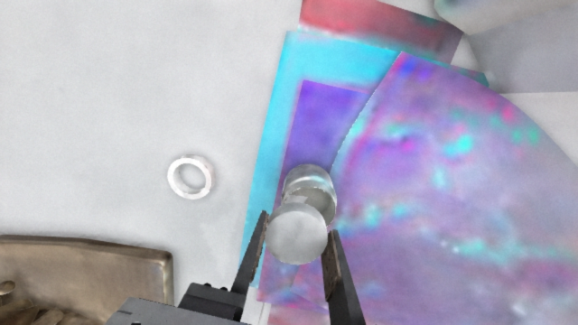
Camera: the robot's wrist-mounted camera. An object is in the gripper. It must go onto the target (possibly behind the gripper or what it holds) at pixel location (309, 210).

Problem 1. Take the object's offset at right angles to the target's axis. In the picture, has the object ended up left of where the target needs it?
Yes

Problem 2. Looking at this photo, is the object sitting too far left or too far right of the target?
It's sitting too far left.

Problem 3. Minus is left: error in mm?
-11.0 mm

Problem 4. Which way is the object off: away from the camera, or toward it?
away

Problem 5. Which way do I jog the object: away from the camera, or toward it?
toward

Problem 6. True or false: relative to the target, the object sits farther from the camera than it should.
True
